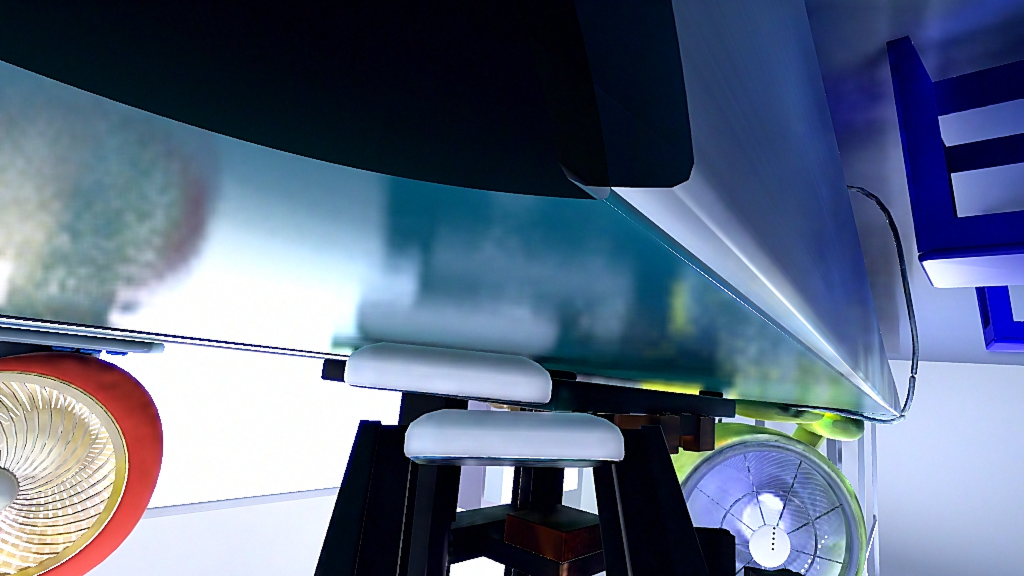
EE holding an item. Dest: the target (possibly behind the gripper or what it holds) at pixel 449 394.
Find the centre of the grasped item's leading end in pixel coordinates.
(511,417)
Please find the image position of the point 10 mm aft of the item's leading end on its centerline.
(510,460)
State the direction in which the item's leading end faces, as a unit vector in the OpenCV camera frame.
[0.02, -0.93, 0.36]
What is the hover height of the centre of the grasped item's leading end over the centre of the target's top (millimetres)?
4
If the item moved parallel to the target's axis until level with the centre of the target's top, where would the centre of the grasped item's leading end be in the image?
(512,401)
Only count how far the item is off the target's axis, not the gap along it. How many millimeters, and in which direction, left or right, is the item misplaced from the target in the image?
16 mm, right
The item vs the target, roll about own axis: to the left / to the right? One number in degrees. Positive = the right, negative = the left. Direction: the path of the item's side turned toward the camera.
1
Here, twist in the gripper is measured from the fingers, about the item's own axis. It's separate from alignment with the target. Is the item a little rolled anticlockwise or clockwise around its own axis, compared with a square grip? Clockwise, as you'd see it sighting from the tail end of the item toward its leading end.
Clockwise
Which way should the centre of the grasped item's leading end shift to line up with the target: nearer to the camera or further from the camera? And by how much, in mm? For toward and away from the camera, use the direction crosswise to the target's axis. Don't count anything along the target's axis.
Can't tell exactly from this view: somewhere between 1 mm nearer and 15 mm further. A closer look or another angle would help.
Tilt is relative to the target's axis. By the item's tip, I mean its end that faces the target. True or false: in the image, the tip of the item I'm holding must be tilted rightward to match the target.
True
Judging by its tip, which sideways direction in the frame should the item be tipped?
Right
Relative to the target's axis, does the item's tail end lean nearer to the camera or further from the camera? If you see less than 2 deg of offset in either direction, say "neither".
Nearer
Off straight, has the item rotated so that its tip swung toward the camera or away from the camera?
Away from the camera
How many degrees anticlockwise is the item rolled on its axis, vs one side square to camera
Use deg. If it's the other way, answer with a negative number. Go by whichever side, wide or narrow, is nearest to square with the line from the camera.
-6
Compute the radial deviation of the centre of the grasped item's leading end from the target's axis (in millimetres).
16
